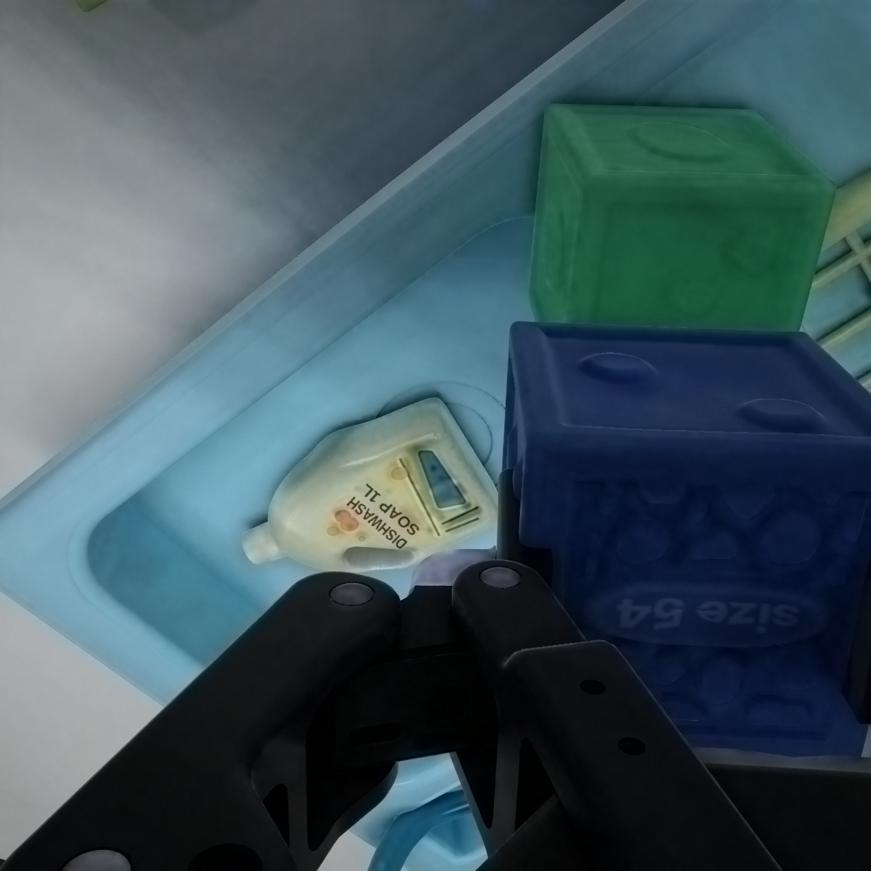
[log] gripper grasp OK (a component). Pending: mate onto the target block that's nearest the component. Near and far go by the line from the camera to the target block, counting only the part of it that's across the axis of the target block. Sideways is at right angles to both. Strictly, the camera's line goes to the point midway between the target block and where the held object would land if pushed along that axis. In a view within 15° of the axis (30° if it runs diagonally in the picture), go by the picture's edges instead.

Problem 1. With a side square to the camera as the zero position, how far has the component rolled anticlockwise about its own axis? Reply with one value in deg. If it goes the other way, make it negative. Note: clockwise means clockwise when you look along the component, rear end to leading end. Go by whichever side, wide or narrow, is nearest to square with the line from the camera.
-24

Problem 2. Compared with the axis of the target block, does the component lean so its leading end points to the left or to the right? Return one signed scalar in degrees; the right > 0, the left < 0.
0

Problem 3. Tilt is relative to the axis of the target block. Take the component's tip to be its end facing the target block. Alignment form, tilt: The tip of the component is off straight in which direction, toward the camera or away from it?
The tip is off straight by 11° away from the camera.

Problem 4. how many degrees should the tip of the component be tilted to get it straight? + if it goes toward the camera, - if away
+11°

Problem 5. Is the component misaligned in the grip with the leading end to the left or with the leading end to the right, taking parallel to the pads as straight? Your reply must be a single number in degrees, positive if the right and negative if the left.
-1

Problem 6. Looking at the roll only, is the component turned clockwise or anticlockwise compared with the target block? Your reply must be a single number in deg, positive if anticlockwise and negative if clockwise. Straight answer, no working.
1
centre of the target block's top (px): [692, 299]
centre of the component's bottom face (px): [642, 458]
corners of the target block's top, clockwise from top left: [586, 177], [842, 182], [782, 404], [558, 404]
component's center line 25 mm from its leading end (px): [665, 521]
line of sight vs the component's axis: 27 degrees
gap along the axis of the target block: 44 mm
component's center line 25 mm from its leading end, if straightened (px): [678, 542]
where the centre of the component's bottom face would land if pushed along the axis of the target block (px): [596, 348]
